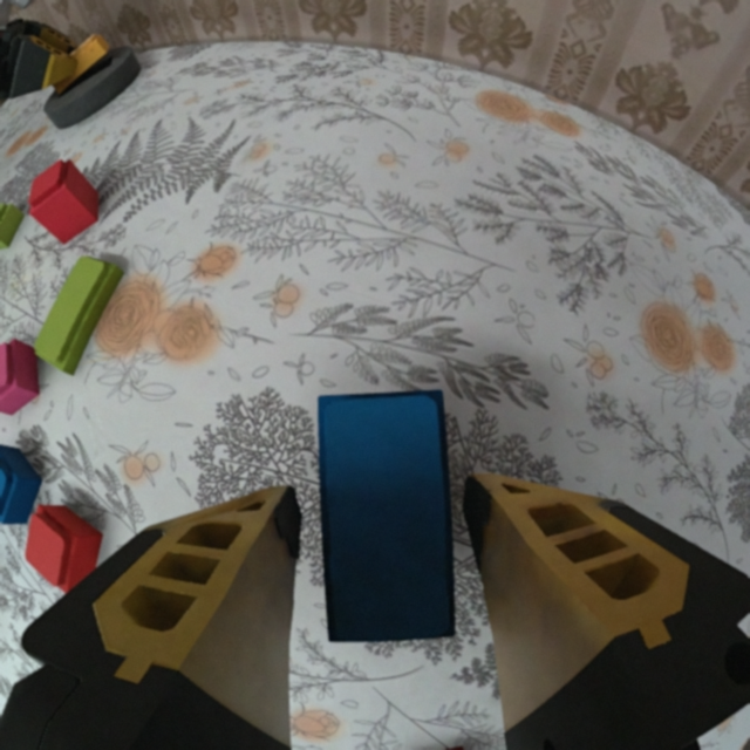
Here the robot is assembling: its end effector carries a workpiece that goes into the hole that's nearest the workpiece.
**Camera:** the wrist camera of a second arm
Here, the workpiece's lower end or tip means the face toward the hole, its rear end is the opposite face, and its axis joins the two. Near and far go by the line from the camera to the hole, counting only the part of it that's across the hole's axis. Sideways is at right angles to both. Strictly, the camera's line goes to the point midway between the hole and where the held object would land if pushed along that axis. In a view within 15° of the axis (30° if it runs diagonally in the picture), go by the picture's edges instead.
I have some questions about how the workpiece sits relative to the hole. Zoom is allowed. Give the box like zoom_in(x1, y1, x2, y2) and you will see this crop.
zoom_in(40, 20, 160, 140)
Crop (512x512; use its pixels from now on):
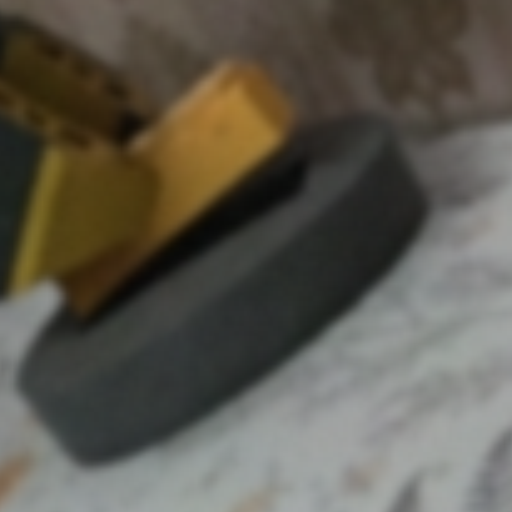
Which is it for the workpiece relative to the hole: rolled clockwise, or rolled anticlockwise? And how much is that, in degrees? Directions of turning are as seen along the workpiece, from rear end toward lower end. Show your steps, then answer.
Across its lower end, its midline runs from [94, 296] to [290, 125]
Matched to the hole, that would run from [94, 296] to [289, 125]
So it's rolled about 1° anticlockwise
So: 1° anticlockwise
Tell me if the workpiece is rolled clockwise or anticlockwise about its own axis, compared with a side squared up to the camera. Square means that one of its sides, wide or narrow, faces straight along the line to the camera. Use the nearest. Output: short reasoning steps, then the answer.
Across its lower end, its midline runs from [94, 296] to [290, 125]
Square to the camera, that would run from [91, 304] to [289, 120]
So it's rolled about 16° clockwise
So: clockwise
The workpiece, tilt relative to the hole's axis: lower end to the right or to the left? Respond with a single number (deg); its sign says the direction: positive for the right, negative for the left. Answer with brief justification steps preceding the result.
Lower end at [188, 210]
10 mm back along its center line: [165, 184]
If it were straight, that would be at [171, 181]
The difference has a component of 6.5 px to the left
At about 4.27 px/mm, that's 6.5 / 4.27 = 1.5 mm
Its rear end leans asin(1.5 / 10) = 9° that way, so its lower end points to the right
So: 9
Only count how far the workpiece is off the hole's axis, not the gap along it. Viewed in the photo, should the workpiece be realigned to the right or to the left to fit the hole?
Left
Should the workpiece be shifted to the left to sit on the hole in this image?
Yes
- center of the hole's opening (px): [194, 241]
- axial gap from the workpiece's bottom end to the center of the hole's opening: 7.3 mm
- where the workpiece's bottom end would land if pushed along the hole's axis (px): [201, 231]
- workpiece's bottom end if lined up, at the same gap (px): [181, 220]
